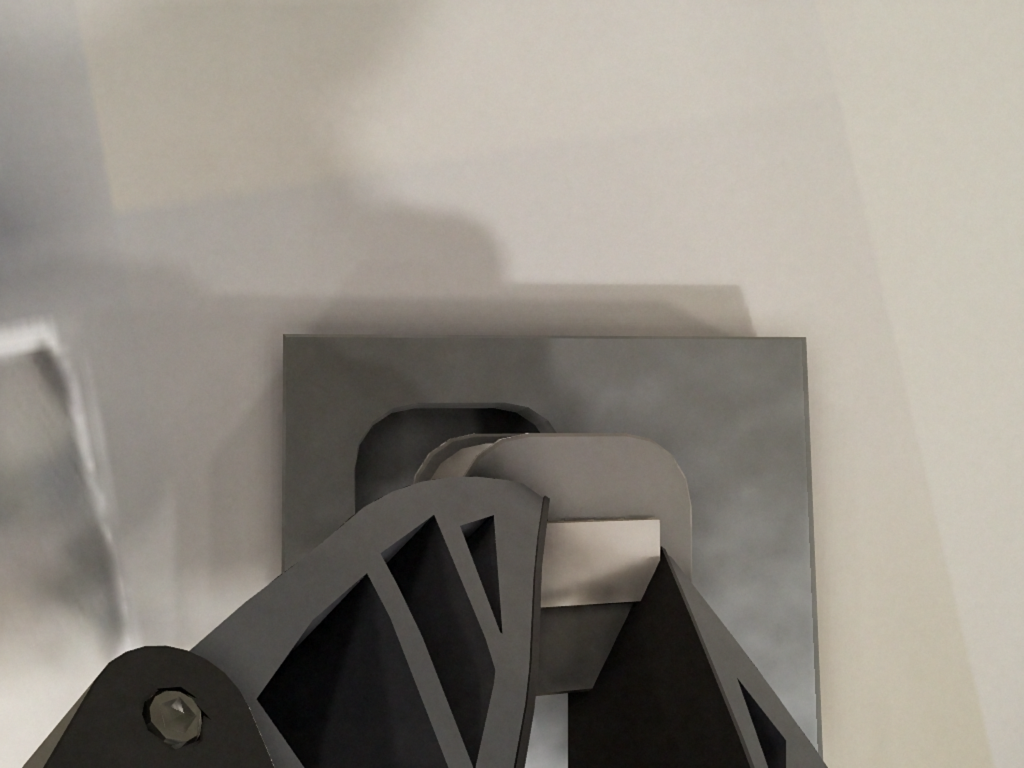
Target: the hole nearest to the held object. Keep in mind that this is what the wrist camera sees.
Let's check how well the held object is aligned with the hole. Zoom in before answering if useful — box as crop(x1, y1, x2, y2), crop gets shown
crop(190, 300, 650, 760)
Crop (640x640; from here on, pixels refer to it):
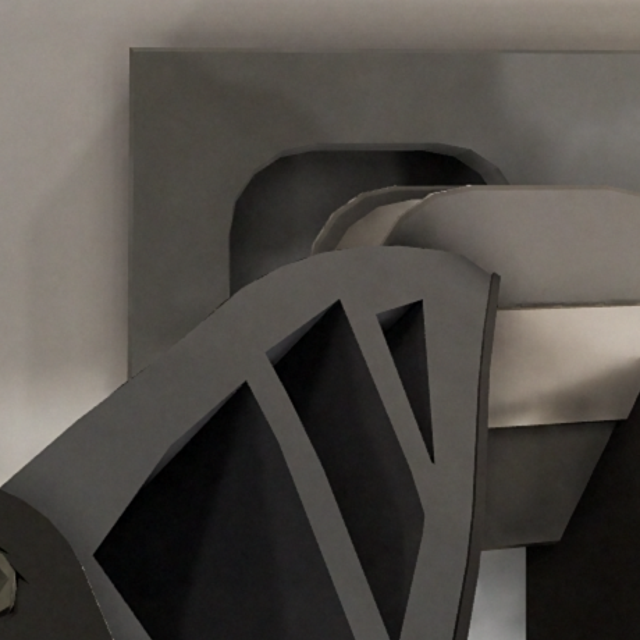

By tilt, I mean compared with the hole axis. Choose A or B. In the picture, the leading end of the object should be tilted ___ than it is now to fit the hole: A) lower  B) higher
A

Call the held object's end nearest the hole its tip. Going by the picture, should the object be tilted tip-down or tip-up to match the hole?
tip-down

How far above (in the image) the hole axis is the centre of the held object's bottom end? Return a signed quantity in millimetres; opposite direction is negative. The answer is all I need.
-3.3

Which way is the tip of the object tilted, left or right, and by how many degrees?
Left, 11 degrees

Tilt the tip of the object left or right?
Right
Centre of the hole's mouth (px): (379, 292)
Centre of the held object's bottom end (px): (453, 338)
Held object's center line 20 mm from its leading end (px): (542, 364)
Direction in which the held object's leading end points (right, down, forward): [-0.33, 0.05, 0.94]

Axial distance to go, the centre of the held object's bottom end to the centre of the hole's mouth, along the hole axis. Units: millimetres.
Unclear from nearly end-on: about 13 to 29 mm. A look from the side would help.
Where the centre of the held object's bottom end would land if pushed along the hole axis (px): (419, 322)
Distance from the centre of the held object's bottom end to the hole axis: 5.4 mm
